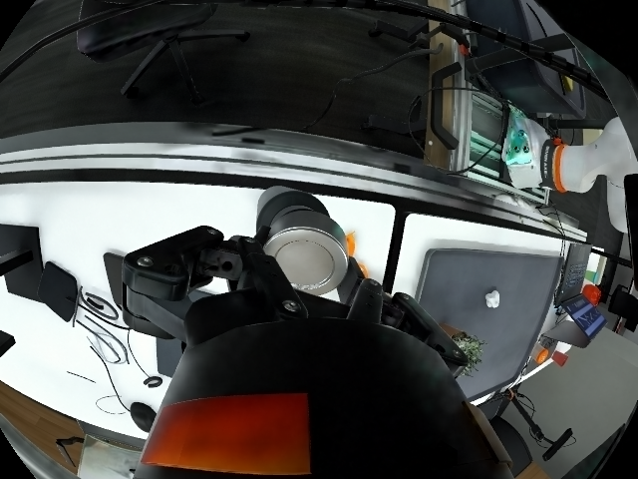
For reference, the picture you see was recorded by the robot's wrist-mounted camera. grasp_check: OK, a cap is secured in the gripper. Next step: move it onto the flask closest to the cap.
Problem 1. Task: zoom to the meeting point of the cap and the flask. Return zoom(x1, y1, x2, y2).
zoom(260, 160, 390, 290)
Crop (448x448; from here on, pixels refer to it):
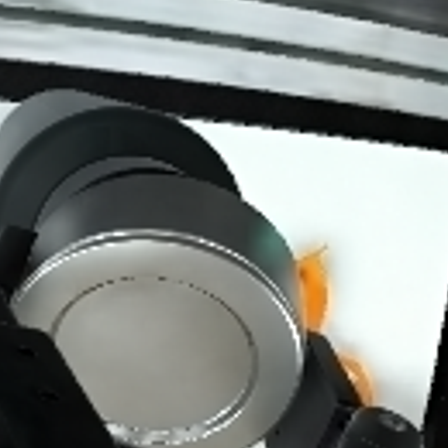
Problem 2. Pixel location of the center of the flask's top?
(143, 274)
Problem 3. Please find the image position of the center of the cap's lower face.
(160, 297)
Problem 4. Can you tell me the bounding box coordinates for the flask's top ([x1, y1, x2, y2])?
[35, 167, 248, 376]
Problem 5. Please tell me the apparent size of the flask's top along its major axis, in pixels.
214 px
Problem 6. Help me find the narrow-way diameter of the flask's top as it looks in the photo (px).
204 px
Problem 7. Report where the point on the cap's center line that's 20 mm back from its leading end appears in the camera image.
(151, 359)
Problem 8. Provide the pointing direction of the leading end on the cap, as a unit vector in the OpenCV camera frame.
[0.04, -0.54, 0.84]
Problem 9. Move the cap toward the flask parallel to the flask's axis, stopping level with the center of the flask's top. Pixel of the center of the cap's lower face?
(143, 273)
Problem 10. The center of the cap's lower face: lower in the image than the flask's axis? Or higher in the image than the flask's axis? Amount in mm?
0 mm
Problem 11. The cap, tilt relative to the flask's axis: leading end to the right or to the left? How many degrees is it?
right, 15 degrees
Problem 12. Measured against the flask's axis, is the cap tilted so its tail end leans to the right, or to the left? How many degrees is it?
left, 15 degrees
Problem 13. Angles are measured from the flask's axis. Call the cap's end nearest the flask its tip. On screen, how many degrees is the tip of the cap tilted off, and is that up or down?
20°, up
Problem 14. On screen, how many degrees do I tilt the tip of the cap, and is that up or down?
20°, down
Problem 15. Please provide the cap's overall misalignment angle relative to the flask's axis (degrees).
25 degrees
